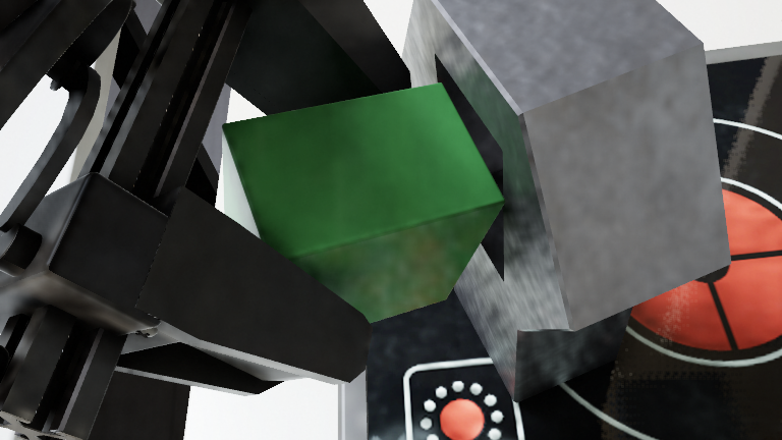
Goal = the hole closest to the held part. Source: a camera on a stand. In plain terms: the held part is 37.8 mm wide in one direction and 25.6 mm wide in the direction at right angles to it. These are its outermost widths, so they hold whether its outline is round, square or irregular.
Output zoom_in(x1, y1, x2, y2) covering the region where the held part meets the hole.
zoom_in(160, 0, 580, 420)
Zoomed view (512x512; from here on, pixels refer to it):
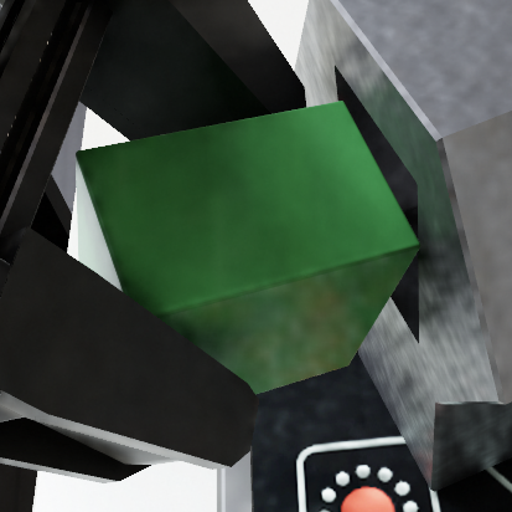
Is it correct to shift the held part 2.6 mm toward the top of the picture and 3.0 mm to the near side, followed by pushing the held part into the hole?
Not yet. Tilt the held part's tail end 7 deg toward the bottom of the picture and 13 deg to the far side, pivoting on its leading end. Twist it 12 deg counterclockwise, as seen from its tail end. Then make that move, and slide it straight in.
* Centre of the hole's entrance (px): [379, 212]
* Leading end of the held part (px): [347, 243]
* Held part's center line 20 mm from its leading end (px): [226, 273]
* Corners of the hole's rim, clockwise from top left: [333, 63], [417, 183], [419, 345], [352, 232]
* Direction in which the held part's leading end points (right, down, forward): [0.91, -0.23, 0.34]
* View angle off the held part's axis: 65 deg
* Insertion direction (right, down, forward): [0.92, -0.37, 0.12]
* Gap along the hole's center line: 5.7 mm
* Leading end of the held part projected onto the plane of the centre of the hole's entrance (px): [380, 229]
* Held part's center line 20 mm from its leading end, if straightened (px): [226, 291]
